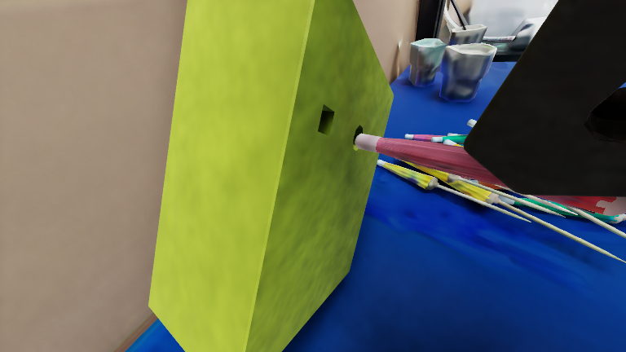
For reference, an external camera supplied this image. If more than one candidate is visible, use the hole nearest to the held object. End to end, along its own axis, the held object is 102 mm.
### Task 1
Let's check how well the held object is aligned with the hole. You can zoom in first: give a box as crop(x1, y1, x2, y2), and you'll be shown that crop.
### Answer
crop(270, 80, 420, 230)
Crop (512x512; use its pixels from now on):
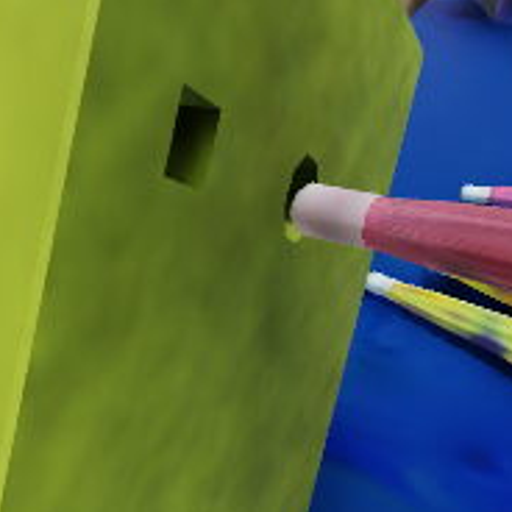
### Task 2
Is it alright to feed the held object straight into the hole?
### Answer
No. Tilt the held object's rear end 12° away from the camera, pivoting on its leading end. Shift the held object 8.2 mm away from the camera. Then guide it straight in.
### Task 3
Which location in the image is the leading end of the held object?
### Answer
[298, 207]
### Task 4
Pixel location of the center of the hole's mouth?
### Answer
[301, 199]
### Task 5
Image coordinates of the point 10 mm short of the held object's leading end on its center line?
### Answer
[394, 227]
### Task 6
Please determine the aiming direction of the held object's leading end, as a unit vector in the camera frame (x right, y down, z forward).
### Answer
[-0.71, -0.29, 0.65]
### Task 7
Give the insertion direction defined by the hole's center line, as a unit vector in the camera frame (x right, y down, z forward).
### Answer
[-0.84, -0.24, 0.48]
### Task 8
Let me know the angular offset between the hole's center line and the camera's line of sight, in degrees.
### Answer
71
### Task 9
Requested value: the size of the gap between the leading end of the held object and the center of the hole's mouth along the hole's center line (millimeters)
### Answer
2.7
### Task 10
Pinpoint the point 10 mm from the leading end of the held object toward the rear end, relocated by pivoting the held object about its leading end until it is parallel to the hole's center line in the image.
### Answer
[402, 224]
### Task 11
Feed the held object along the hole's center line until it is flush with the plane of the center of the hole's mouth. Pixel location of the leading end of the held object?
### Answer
[273, 203]
